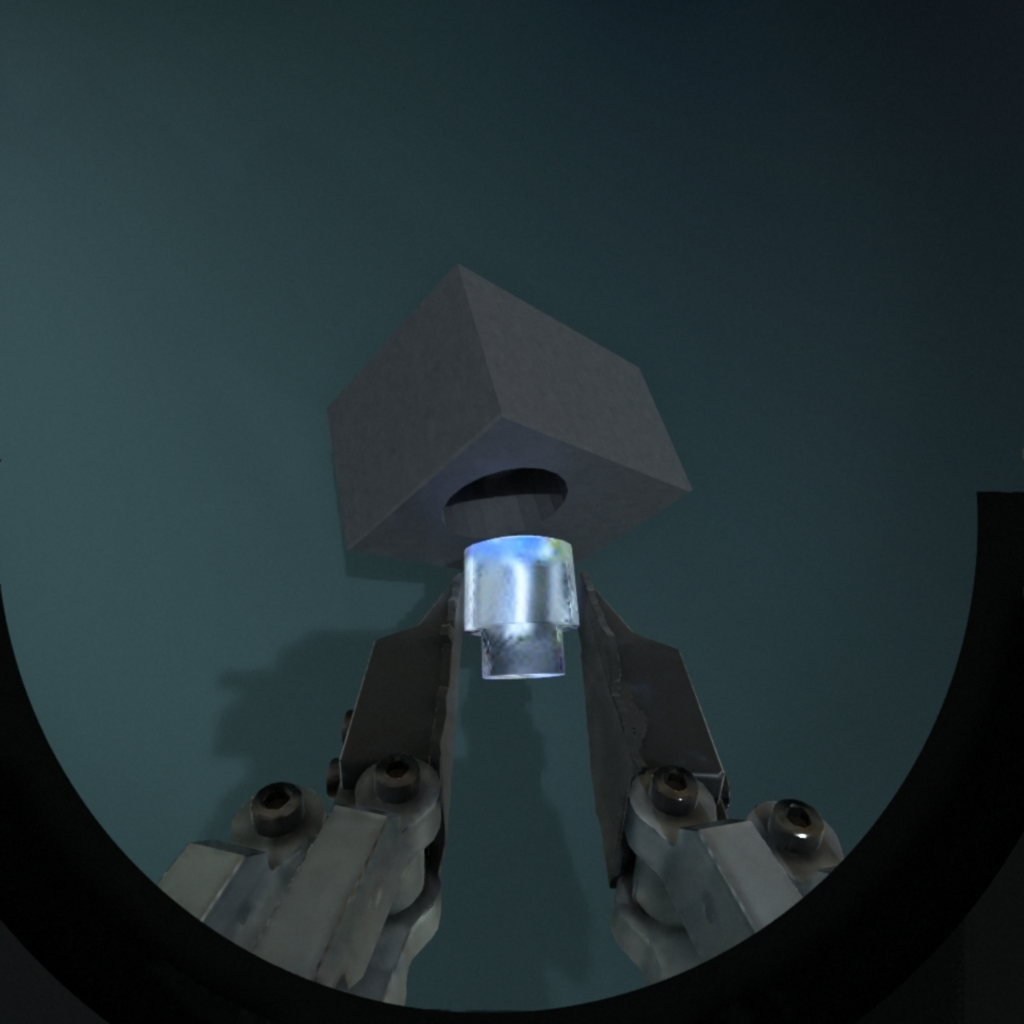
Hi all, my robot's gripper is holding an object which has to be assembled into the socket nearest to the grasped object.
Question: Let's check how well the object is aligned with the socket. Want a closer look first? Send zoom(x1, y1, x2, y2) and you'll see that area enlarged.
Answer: zoom(350, 440, 670, 760)
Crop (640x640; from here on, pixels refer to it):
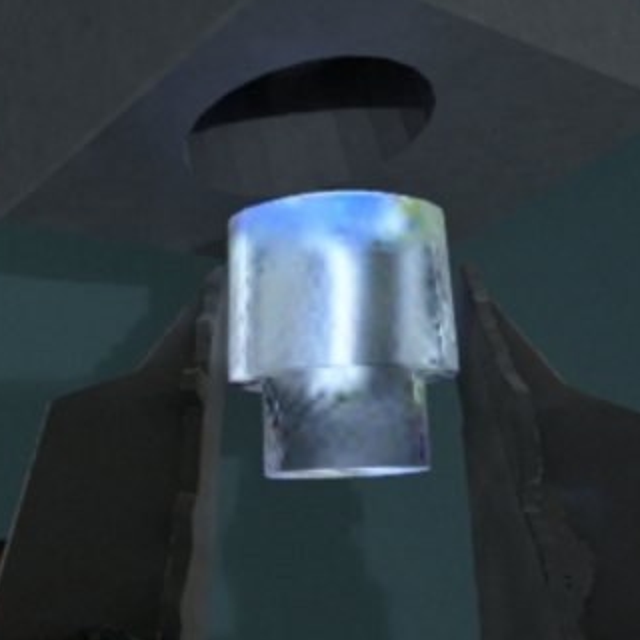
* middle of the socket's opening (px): (310, 130)
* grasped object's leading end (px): (335, 211)
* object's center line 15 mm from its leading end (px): (342, 358)
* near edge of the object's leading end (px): (322, 184)
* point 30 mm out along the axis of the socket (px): (383, 390)
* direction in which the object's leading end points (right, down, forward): [-0.05, -0.96, 0.28]
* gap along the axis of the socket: 11.0 mm
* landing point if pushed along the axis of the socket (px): (310, 120)
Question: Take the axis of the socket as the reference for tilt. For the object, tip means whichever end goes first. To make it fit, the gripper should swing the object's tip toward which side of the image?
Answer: Left
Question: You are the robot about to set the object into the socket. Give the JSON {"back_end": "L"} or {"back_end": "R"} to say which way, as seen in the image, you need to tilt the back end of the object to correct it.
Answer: {"back_end": "R"}
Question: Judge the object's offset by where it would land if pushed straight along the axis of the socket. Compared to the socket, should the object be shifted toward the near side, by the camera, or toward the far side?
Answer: Toward the far side, 2.1 mm.
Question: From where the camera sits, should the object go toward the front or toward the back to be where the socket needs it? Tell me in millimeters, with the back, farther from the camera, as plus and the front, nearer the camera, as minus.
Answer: +2.1 mm
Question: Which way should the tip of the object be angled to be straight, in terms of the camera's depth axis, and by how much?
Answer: Away from the camera, 12°
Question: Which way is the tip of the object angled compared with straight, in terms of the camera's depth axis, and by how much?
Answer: Toward the camera, 12°
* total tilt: 17 degrees
